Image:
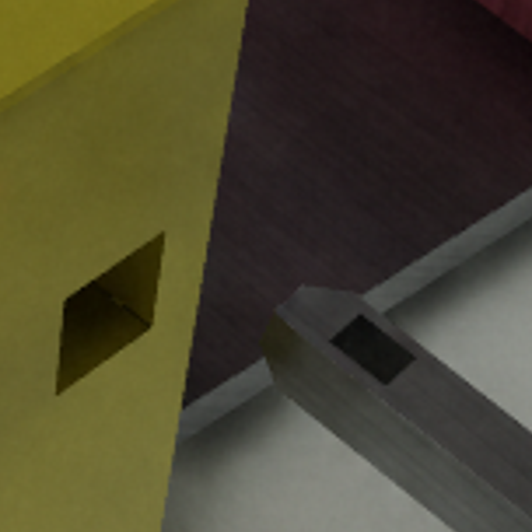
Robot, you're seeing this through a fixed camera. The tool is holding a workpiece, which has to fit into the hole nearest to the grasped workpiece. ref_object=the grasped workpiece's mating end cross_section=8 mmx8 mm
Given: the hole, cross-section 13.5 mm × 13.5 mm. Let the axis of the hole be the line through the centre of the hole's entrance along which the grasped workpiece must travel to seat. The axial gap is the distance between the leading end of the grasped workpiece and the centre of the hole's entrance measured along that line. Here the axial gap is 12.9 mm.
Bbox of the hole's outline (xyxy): [55, 229, 166, 397]
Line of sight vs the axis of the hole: 64 deg
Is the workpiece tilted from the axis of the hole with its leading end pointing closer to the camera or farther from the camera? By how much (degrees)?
Closer, 10 deg
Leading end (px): (281, 313)
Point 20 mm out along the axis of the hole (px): (266, 434)
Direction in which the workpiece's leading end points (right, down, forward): [-0.72, -0.64, 0.25]
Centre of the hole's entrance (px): (109, 314)
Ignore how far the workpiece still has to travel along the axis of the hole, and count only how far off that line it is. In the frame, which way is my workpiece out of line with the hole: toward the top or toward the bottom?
top
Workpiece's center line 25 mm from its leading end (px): (494, 483)
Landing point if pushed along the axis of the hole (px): (179, 239)
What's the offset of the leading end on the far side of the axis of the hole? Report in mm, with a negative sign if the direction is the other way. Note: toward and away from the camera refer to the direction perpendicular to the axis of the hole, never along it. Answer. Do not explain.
2
